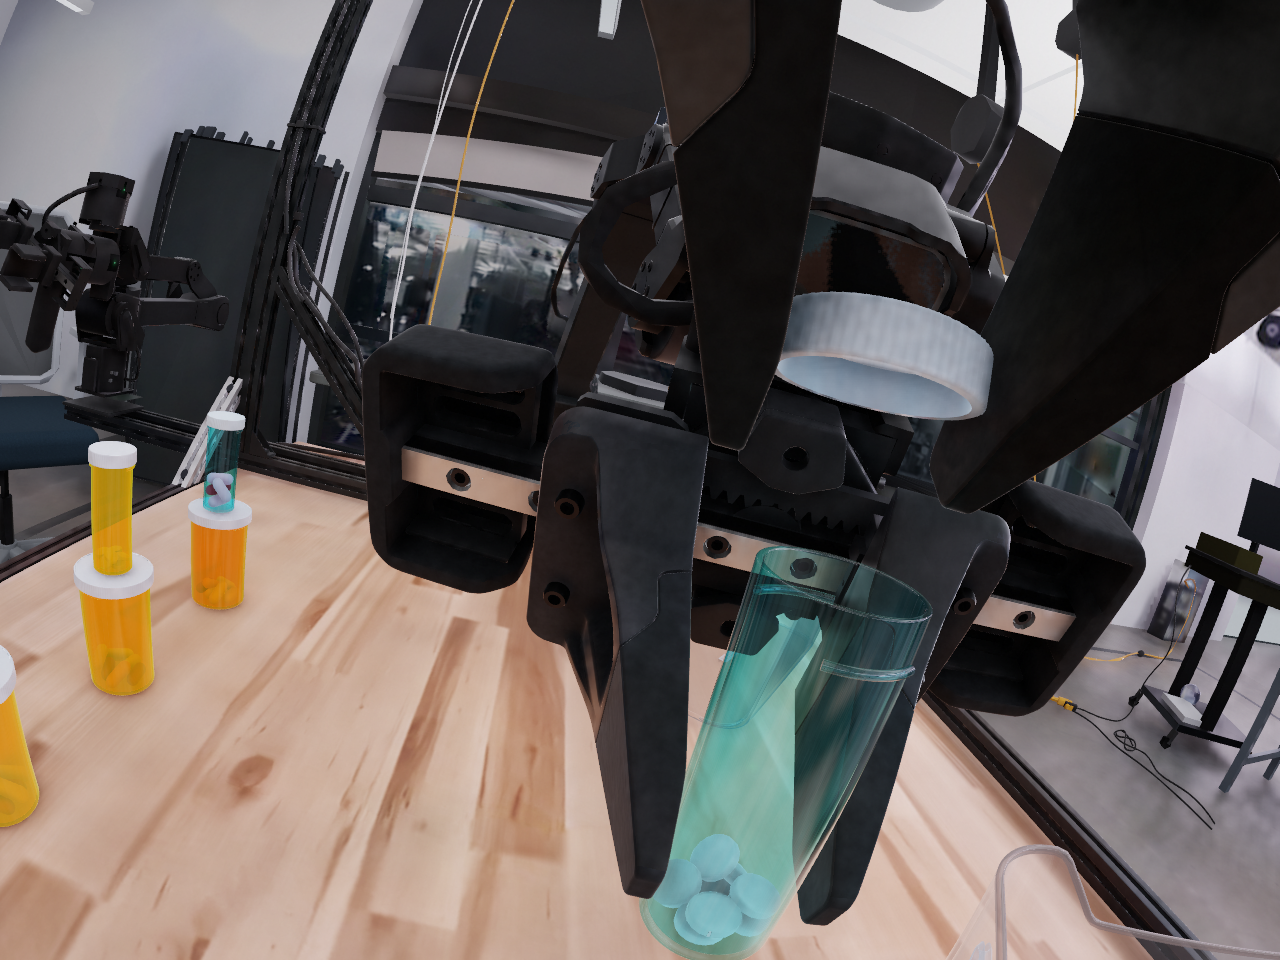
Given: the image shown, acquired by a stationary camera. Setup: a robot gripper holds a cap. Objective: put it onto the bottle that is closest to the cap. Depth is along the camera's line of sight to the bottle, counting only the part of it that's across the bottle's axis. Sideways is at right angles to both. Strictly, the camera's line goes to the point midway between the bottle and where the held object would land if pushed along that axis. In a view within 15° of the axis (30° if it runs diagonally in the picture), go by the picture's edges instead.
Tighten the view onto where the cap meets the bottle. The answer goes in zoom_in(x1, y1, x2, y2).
zoom_in(540, 230, 1070, 760)
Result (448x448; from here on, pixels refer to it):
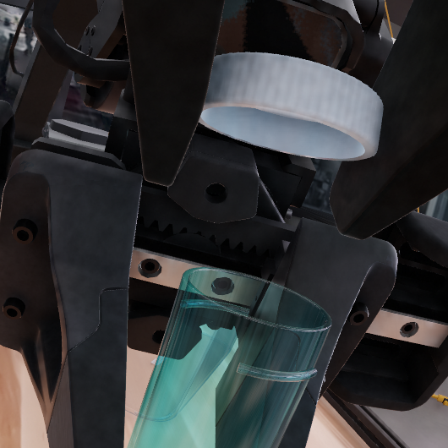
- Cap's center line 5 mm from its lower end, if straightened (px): (291, 99)
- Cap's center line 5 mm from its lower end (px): (289, 99)
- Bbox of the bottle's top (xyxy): [183, 266, 332, 329]
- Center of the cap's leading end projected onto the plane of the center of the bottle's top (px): (235, 289)
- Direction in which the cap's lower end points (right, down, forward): [-0.24, 0.97, 0.01]
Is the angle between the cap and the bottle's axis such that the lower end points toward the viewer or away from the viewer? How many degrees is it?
10° toward
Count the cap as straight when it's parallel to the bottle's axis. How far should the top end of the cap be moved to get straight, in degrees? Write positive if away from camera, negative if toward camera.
-10°
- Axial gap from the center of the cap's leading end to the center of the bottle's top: 22.4 mm
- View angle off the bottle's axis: 76°
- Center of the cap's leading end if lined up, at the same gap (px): (306, 142)
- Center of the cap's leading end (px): (282, 134)
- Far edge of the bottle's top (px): (263, 278)
